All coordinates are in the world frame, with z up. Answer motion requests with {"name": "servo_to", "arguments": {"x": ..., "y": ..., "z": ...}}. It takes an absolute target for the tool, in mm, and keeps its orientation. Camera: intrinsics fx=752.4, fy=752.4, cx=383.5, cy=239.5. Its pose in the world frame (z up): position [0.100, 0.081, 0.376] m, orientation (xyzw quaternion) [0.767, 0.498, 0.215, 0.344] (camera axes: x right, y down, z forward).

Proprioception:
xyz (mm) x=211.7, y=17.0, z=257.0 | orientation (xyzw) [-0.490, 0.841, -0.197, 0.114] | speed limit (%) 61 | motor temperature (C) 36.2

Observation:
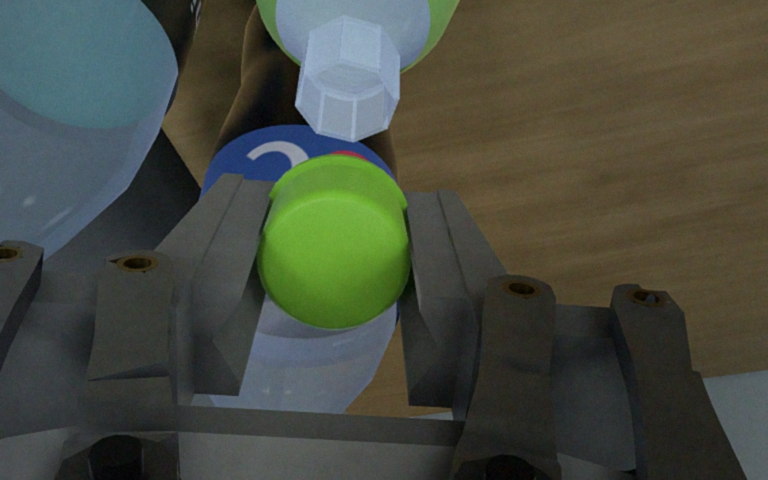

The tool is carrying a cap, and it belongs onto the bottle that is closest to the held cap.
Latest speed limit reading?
61%

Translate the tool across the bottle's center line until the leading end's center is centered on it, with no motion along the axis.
{"name": "servo_to", "arguments": {"x": 210.3, "y": 18.0, "z": 257.0}}
